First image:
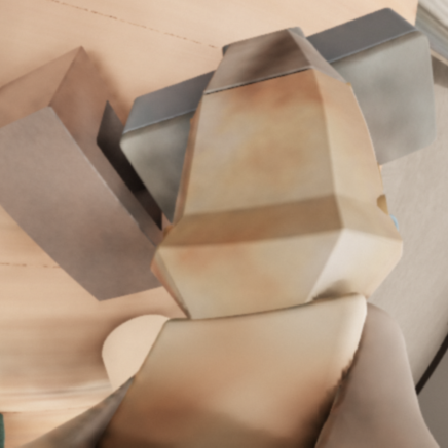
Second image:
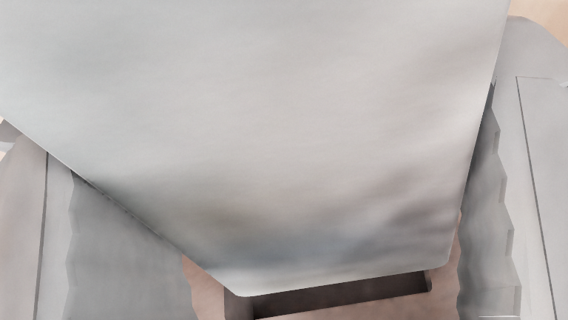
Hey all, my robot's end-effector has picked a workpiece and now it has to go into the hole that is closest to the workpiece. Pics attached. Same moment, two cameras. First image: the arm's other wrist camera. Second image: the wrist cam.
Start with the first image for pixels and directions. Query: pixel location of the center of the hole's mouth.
[133, 166]

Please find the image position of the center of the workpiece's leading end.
[151, 164]

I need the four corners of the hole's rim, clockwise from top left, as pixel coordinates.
[107, 99], [161, 182], [162, 231], [95, 142]

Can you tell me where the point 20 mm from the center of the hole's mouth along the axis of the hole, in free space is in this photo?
[174, 150]

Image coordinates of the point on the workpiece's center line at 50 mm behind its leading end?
[258, 132]

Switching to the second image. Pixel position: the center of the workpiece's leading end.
[331, 221]

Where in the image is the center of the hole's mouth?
[318, 246]

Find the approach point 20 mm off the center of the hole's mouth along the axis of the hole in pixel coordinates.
[303, 213]

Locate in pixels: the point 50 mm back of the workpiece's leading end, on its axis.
[300, 134]

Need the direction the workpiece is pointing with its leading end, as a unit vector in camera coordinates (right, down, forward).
[0.19, 0.42, 0.89]

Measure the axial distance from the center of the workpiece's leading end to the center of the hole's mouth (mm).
5.8 mm

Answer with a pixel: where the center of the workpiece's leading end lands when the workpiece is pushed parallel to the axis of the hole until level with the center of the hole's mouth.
[335, 230]

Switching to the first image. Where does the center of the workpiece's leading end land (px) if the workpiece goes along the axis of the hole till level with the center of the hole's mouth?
[139, 169]

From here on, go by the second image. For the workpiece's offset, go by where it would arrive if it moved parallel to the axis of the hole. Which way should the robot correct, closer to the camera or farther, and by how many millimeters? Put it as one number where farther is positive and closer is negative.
-2.3 mm

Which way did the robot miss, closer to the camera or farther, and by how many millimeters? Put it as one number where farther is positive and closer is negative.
+2.3 mm

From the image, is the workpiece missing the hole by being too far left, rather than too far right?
No

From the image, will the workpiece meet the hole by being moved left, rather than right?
Yes

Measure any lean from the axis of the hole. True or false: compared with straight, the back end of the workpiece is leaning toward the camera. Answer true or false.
true

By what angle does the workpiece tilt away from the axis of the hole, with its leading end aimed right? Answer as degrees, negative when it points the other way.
-0.2

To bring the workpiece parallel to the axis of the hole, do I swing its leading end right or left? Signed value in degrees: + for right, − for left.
0.2

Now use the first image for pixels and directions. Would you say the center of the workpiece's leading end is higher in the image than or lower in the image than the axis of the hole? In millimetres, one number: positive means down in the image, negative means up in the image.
2.2
